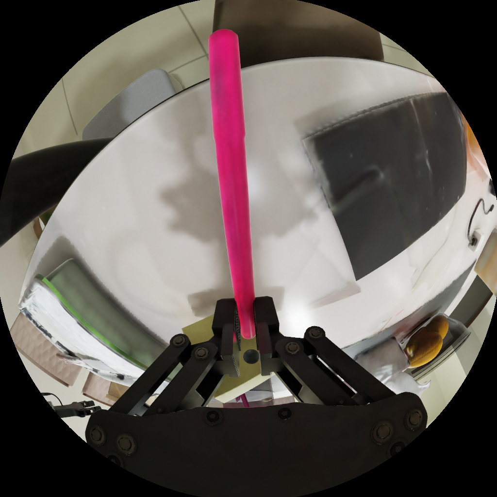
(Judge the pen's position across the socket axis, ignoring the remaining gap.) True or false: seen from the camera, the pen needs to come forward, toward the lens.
True
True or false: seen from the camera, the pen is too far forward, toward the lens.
False
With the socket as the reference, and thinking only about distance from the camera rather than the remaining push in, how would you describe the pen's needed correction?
Closer to the camera
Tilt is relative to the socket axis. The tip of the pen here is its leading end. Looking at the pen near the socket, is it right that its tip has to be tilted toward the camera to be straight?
No
